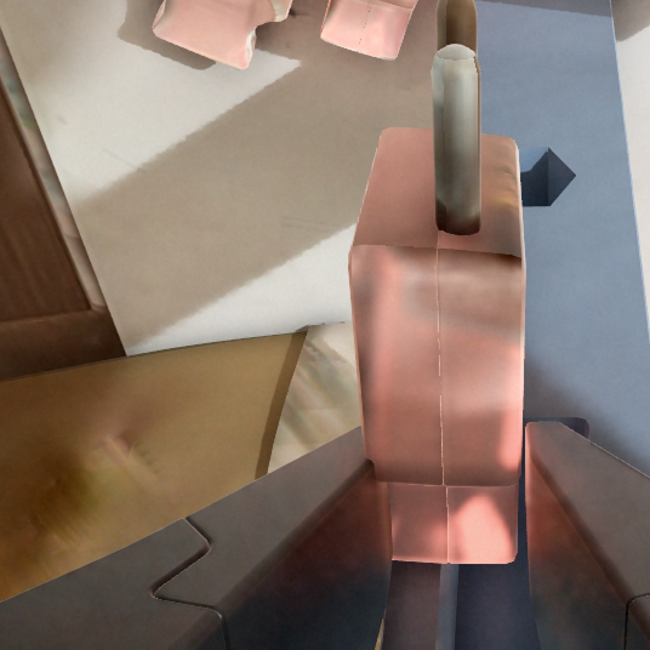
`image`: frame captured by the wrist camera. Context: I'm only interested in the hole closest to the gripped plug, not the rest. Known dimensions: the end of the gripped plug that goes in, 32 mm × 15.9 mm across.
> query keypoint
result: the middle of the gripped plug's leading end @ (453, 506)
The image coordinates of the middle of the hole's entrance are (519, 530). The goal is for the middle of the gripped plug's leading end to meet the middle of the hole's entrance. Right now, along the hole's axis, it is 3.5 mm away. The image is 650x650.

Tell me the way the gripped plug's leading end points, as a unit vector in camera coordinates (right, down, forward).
[-0.03, 0.86, 0.51]

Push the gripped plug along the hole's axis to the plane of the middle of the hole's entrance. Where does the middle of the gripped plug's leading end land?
(455, 521)

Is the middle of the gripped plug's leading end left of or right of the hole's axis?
left

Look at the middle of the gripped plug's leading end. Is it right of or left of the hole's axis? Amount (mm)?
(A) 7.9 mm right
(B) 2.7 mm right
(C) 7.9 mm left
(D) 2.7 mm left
C

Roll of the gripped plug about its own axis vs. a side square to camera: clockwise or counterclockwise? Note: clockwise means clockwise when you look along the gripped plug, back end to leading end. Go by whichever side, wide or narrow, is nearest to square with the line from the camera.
clockwise

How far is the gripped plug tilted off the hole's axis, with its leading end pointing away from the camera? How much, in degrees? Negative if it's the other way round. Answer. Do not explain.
-15

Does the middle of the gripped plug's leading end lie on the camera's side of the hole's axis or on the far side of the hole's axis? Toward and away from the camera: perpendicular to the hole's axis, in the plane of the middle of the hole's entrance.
far side

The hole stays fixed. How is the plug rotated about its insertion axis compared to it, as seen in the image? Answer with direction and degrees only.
counterclockwise 2 degrees

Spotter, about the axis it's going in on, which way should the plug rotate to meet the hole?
Clockwise

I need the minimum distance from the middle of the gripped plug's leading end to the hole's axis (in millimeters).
8.2 mm
